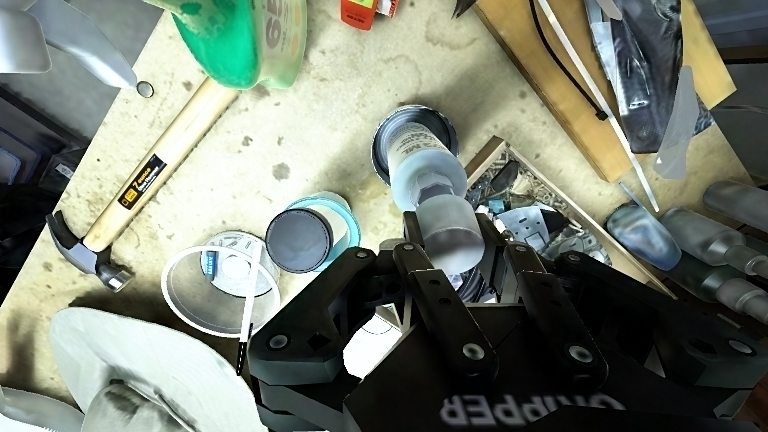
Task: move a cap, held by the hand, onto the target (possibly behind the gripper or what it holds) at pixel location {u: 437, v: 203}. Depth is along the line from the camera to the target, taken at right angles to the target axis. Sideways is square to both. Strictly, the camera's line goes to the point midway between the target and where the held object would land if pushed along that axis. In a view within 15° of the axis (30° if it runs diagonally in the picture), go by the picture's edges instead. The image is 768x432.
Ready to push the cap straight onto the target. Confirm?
Not yet. Tilt the cap's rear end 8° right and 15° towards the camera, pivoting on its leading end. Then guide it straight on.
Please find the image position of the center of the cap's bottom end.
(442, 218)
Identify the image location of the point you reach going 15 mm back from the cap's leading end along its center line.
(447, 238)
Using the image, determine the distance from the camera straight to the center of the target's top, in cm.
19.4 cm
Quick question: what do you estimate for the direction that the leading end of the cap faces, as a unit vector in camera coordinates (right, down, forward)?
[0.00, -0.64, 0.77]
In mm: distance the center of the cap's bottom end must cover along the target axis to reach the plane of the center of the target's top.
21.4 mm
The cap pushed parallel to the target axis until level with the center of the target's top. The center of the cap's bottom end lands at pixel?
(436, 203)
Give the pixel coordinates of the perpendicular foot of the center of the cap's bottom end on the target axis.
(443, 218)
